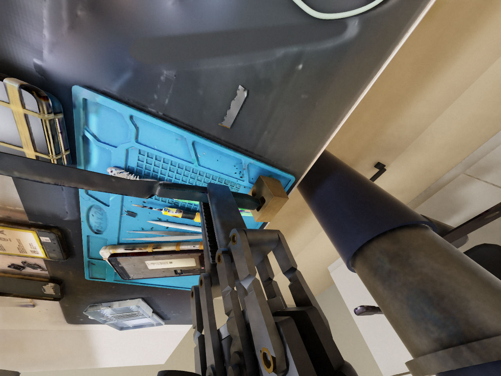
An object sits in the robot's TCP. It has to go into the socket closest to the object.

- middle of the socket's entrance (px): [260, 203]
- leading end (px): [258, 203]
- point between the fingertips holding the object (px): [214, 196]
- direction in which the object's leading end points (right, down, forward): [0.83, 0.19, 0.53]
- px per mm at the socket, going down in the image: 0.9
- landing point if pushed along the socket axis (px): [259, 204]

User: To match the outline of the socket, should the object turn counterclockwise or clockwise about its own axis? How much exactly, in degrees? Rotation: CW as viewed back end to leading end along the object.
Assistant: counterclockwise, 2 degrees

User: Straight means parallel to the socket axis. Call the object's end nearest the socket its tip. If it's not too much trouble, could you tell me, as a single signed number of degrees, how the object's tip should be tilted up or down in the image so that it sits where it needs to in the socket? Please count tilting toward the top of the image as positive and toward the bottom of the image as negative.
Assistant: +3°

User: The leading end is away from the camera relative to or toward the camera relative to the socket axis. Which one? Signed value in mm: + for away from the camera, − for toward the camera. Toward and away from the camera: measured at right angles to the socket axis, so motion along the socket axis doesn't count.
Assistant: +1.9

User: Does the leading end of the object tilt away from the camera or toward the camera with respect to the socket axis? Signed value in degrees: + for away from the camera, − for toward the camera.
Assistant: -2

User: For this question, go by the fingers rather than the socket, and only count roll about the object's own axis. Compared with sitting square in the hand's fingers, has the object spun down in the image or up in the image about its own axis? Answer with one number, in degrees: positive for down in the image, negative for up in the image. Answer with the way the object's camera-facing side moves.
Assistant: +1
